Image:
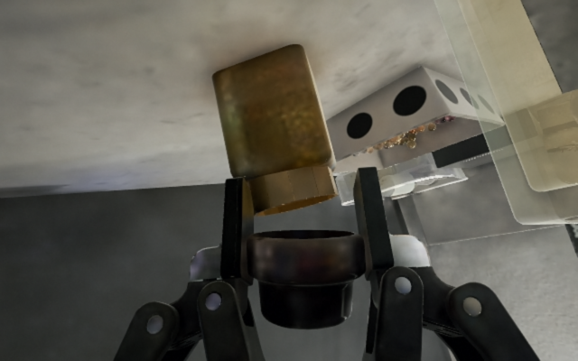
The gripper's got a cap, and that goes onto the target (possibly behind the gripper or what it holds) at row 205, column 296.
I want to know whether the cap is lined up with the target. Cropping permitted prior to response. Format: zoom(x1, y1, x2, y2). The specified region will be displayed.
zoom(210, 100, 420, 310)
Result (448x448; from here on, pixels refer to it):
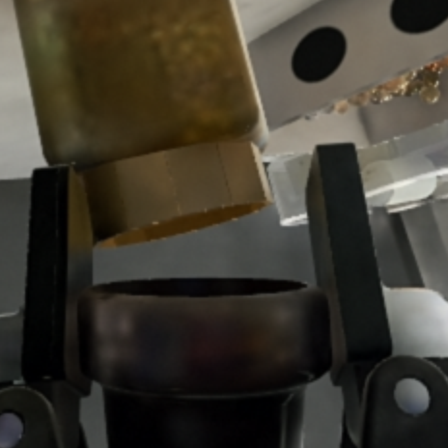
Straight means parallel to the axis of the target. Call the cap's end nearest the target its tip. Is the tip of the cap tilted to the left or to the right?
The tip is tilted to the right.
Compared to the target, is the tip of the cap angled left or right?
Right.
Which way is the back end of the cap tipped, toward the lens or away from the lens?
Away from the lens
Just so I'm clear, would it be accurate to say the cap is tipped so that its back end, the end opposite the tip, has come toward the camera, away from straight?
No
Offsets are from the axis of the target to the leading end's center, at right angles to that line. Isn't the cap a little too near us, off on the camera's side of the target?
Yes
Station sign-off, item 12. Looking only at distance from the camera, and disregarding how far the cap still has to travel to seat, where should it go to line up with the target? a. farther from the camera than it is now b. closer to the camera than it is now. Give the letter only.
a
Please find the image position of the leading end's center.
(200, 284)
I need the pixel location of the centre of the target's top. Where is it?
(183, 225)
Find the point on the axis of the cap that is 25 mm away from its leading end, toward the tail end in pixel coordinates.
(202, 424)
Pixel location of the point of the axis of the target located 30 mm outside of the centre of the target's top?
(219, 370)
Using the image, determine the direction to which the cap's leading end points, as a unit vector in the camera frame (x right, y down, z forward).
[-0.01, -1.00, 0.08]
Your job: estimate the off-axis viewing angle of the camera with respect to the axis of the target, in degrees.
84°
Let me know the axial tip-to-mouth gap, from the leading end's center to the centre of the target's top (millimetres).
12.8 mm
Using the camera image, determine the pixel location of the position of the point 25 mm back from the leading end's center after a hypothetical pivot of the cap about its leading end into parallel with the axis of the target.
(235, 423)
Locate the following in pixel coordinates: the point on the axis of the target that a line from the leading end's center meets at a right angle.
(198, 285)
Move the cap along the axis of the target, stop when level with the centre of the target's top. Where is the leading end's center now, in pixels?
(183, 217)
